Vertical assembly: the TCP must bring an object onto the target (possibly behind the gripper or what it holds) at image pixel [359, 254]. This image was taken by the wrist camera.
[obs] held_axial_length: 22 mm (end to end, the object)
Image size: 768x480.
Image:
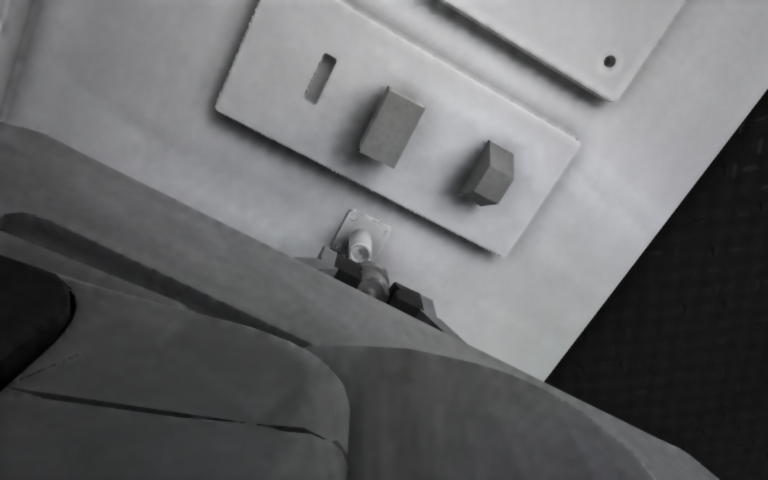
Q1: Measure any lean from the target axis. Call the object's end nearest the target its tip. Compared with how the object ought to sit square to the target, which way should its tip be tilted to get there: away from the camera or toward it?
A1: Toward it
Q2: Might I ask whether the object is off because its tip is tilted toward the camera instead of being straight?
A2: No
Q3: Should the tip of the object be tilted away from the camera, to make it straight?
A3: No
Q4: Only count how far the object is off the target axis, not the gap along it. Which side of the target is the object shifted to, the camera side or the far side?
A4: The far side, 9.6 mm.
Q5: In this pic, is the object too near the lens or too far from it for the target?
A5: Too far
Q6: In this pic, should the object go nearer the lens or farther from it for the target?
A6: Nearer
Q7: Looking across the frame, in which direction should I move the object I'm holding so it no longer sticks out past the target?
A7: To the left.
